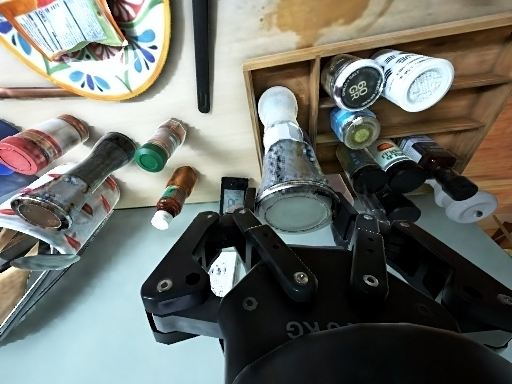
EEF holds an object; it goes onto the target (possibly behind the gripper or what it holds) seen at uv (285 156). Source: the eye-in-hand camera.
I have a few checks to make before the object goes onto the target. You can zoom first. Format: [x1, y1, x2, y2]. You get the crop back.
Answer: [200, 90, 350, 240]
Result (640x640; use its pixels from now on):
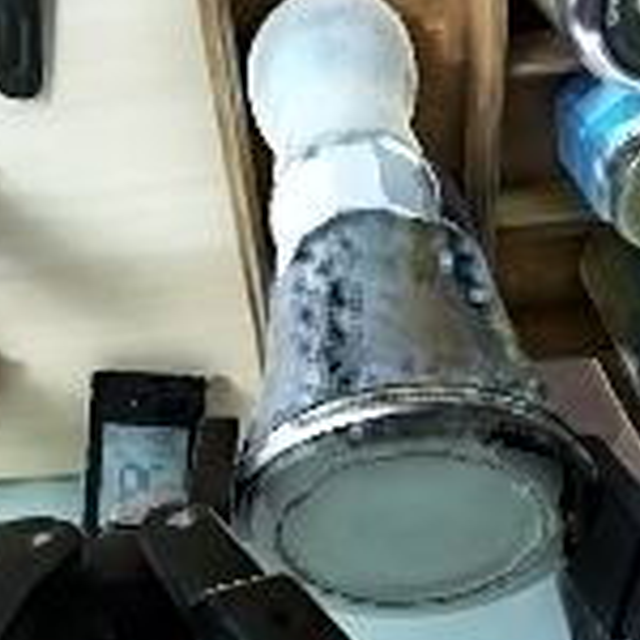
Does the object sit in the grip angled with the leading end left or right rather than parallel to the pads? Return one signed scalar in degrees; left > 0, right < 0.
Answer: 0
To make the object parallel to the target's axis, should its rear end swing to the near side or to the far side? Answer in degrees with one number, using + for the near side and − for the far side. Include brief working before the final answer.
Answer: If it were straight, the object would be seen about 32° from end-on
It's seen about 41° from end-on
Its rear end leans 41 - 32 = 9° to the far side, so its leading end points to the near side
So: 9
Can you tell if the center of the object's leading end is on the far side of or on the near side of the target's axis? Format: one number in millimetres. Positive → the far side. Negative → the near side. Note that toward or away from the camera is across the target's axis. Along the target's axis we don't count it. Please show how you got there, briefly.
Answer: Leading end at [381, 304], target at [364, 282]
Gap along the axis ≈ 17.5 mm
Pushed straight on, it lands at [374, 266]
Its miss has a component of 13.5 px to the near side
Scale that way ≈ 3.64 px/mm
Offset = 13.5 / 3.64 = 3.7 mm
So: -3.7
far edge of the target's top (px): [376, 351]
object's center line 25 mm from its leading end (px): [391, 385]
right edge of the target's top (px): [451, 264]
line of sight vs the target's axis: 31°
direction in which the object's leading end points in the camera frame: [0.04, -0.76, 0.65]
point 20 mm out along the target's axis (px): [371, 327]
